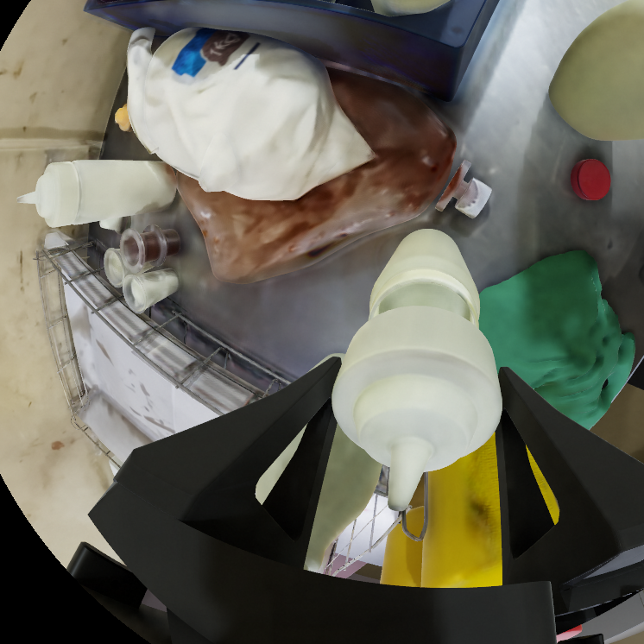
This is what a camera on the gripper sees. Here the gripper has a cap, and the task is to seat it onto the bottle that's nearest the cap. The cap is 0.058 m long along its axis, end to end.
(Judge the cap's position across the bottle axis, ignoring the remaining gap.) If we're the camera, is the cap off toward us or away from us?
away from us

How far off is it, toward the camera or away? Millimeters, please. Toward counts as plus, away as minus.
-2.8 mm

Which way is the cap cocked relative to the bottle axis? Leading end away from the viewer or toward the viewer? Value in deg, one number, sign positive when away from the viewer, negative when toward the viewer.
-7

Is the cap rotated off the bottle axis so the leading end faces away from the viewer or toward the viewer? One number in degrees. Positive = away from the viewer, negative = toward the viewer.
-7
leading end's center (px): (419,371)
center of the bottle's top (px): (423,332)
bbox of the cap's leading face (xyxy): [347, 305, 494, 420]
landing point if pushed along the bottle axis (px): (422,337)
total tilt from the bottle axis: 7 deg
